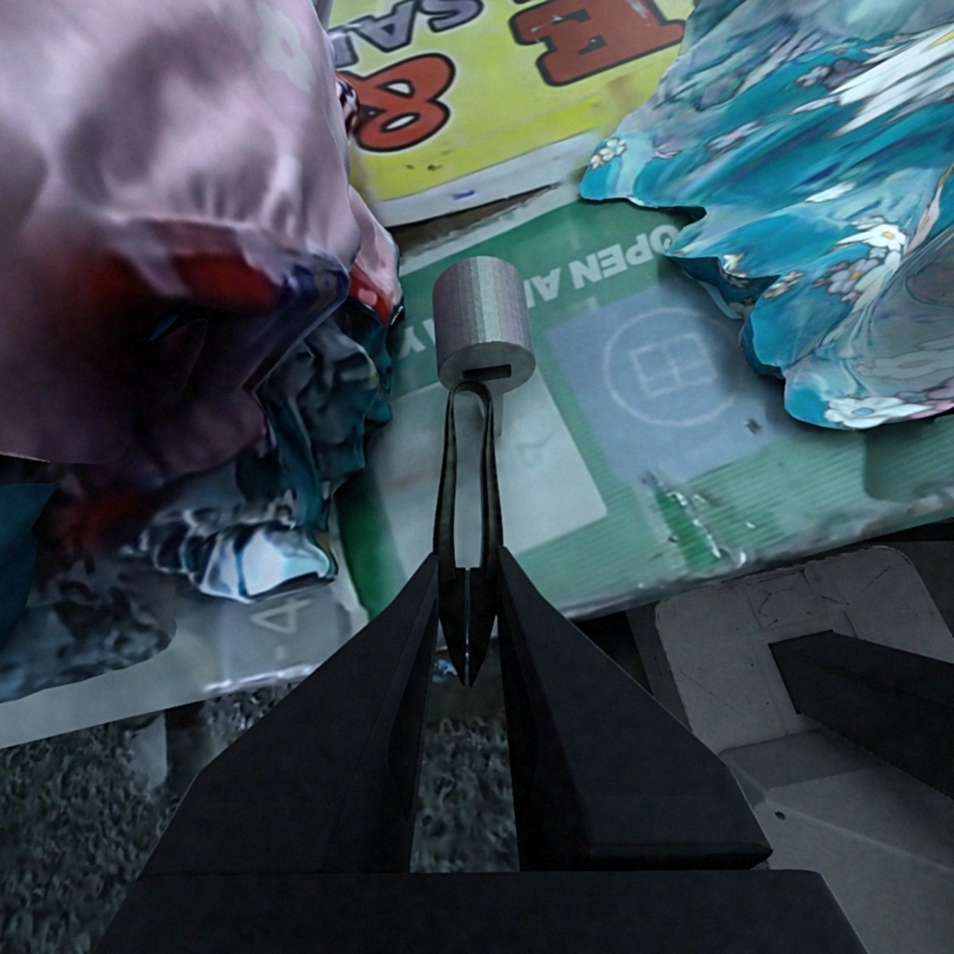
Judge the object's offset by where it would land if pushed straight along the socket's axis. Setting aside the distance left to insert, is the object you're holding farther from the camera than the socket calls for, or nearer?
Farther

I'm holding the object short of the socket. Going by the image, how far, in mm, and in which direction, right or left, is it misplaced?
7.1 mm, left

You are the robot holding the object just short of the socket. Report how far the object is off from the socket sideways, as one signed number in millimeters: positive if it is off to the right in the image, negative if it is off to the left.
-7.1 mm

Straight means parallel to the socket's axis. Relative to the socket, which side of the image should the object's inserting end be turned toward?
Left

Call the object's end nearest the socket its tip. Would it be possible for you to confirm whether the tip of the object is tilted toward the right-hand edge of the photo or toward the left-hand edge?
It is tilted toward the right-hand edge.

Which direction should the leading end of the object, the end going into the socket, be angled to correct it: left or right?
left

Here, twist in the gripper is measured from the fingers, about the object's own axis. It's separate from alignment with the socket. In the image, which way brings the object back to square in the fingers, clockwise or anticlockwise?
anticlockwise

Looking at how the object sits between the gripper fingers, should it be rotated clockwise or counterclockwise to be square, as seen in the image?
Counterclockwise

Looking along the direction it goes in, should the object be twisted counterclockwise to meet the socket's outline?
Yes.

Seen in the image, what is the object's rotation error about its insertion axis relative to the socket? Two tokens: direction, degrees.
clockwise 17

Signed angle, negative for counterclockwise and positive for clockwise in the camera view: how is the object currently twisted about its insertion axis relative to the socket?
17°
